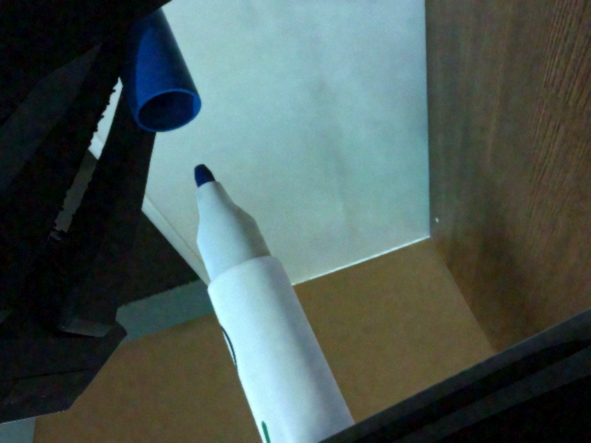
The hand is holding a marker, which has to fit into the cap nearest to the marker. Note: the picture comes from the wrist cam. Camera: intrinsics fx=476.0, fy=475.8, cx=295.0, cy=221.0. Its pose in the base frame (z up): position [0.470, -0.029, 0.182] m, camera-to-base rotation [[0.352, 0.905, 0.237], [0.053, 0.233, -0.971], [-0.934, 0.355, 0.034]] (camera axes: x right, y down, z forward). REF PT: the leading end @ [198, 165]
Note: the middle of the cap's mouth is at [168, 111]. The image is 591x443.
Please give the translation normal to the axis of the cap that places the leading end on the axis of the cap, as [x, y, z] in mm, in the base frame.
[-1.0, 1.8, 1.6]
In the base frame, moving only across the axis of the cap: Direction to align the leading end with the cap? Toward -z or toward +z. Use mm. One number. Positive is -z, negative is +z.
-1.6
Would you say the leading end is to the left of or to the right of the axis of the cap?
Right
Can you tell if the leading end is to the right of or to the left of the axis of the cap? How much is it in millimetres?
Right, 1.9 mm
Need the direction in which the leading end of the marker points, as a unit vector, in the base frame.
[-0.81, -0.58, 0.09]
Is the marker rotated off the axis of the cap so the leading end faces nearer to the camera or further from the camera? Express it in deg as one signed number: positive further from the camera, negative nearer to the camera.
4.5
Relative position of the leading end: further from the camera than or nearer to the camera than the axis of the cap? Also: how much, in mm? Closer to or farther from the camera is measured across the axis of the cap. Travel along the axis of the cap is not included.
Further, 1.7 mm
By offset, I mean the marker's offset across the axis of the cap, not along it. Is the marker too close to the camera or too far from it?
Too far
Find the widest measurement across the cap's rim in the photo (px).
61 px
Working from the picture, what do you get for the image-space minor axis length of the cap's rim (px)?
36 px
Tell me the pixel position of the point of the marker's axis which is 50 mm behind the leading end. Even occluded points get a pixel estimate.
[289, 385]
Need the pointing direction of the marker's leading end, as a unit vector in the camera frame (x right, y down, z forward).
[-0.40, -0.84, 0.38]
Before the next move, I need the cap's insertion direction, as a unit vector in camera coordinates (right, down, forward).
[-0.39, -0.87, 0.31]
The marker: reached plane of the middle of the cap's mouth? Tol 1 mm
No
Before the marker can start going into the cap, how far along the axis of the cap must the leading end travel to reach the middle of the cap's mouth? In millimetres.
14.3 mm
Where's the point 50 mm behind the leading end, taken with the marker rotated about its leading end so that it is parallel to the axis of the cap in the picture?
[285, 388]
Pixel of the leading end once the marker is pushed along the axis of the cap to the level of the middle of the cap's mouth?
[178, 113]
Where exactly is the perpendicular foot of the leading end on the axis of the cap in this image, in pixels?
[189, 164]
